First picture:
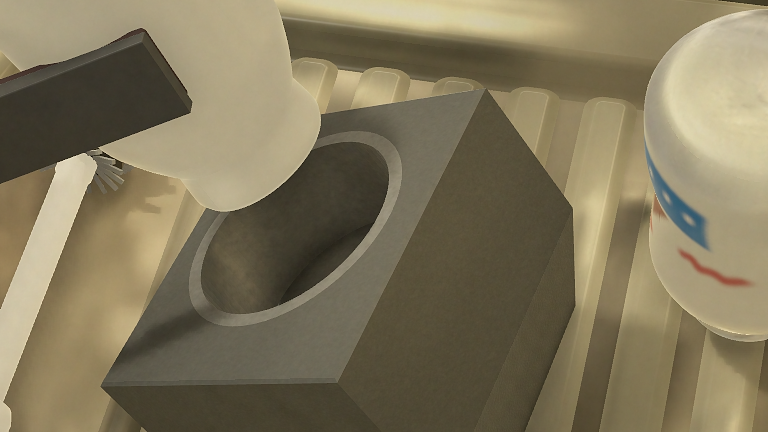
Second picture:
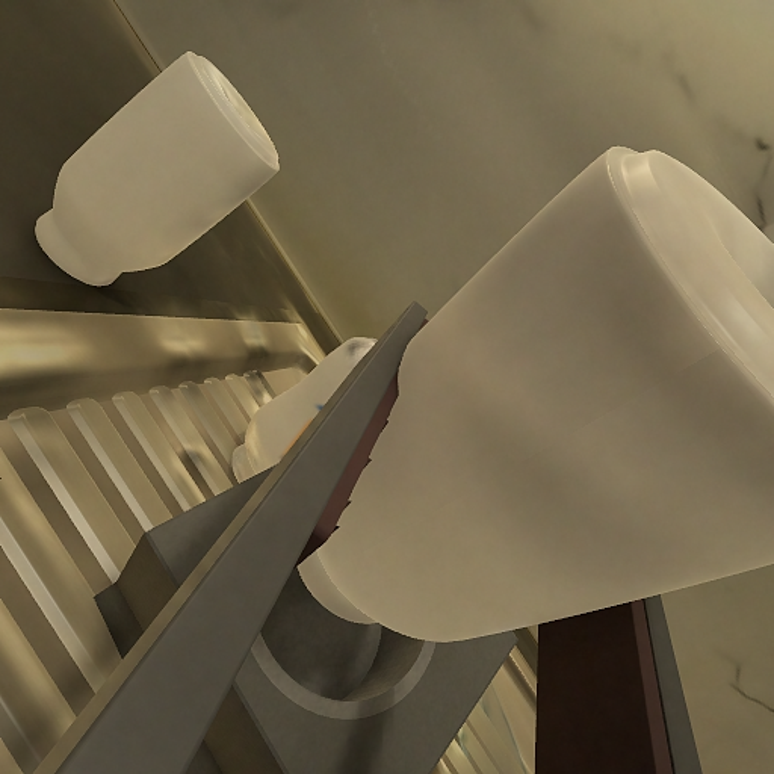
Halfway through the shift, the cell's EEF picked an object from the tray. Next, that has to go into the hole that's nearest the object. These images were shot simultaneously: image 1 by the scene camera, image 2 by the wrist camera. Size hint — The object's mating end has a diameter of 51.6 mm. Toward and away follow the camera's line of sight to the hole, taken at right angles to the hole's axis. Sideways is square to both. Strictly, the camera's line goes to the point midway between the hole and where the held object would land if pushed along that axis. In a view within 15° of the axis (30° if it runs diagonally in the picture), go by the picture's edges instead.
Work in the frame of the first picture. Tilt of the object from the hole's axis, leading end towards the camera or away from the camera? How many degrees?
0 degrees
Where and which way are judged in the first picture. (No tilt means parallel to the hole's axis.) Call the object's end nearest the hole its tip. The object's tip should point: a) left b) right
a
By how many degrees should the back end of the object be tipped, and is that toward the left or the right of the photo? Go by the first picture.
2°, toward the right.
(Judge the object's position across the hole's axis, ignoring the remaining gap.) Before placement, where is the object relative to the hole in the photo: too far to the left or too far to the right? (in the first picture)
It's too far to the right.
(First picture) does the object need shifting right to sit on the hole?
no
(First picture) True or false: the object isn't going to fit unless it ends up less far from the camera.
True
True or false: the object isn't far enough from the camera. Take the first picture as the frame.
False
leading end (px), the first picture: [260, 154]
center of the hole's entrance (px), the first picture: [293, 225]
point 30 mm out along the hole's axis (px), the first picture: [219, 140]
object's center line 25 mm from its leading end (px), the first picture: [196, 83]
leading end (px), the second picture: [358, 545]
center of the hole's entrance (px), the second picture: [349, 585]
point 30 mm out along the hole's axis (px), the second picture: [408, 551]
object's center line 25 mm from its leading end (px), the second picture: [413, 511]
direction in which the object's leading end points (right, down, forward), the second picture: [-0.52, 0.51, 0.68]
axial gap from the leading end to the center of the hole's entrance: 17 mm
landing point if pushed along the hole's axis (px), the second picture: [328, 564]
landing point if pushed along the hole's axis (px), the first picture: [300, 202]
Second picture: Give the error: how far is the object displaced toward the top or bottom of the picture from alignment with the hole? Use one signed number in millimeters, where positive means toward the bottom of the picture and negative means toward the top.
-7 mm
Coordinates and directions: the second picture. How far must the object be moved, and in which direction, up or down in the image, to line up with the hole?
7 mm down
